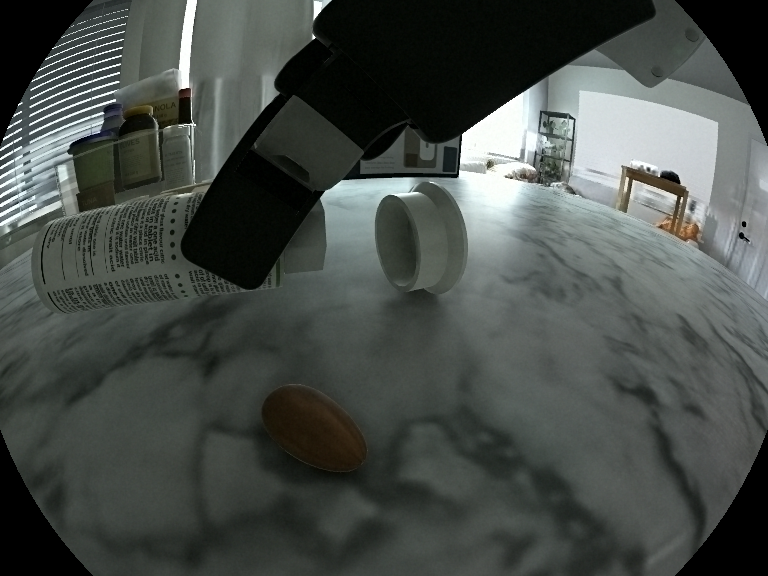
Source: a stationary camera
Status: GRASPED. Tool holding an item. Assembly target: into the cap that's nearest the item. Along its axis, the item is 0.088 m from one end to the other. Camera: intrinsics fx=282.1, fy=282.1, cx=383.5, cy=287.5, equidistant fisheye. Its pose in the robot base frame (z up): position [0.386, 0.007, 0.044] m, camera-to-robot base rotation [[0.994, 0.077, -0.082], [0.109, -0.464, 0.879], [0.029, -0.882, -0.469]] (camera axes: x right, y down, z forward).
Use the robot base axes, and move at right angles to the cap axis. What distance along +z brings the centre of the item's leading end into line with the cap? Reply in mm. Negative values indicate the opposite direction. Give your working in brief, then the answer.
Move down in the image ≈ 6.9 mm, along [0.21, -0.27, -0.94]
Move farther from the camera ≈ -9.2 mm, along [-0.48, 0.81, -0.34]
z: 6.9 × -0.94 + -9.2 × -0.34 = -3.4 mm
So: -3.4

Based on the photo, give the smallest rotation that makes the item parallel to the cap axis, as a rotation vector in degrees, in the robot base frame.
[4, -6, 0]

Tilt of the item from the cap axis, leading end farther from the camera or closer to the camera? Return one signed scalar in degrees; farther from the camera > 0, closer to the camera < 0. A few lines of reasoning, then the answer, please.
If it were straight, the item would be seen about 79° from end-on
It's seen about 77° from end-on
Its tail end leans 79 - 77 = 2° closer to the camera, so its leading end points farther from the camera
So: 2

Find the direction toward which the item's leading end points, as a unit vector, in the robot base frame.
[0.85, 0.53, -0.08]

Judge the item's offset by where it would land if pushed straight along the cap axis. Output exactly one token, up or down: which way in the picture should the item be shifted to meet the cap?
down

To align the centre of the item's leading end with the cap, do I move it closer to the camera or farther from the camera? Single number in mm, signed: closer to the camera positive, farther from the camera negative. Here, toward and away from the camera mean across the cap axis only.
9.2

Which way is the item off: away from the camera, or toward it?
away

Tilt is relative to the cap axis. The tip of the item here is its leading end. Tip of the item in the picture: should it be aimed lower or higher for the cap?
higher

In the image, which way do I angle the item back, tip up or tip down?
Tip up

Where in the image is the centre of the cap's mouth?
[394, 244]

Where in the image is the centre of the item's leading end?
[316, 232]

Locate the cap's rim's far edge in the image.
[377, 244]

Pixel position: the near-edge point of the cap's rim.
[416, 242]

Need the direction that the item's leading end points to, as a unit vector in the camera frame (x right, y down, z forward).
[0.90, -0.11, 0.43]

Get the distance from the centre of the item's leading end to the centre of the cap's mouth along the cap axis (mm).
20.0 mm

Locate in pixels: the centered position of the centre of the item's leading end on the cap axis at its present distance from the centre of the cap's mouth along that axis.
[327, 255]

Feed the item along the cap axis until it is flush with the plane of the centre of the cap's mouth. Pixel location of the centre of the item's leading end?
[378, 223]

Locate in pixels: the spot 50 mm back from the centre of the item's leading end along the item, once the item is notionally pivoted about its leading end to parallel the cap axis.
[155, 267]
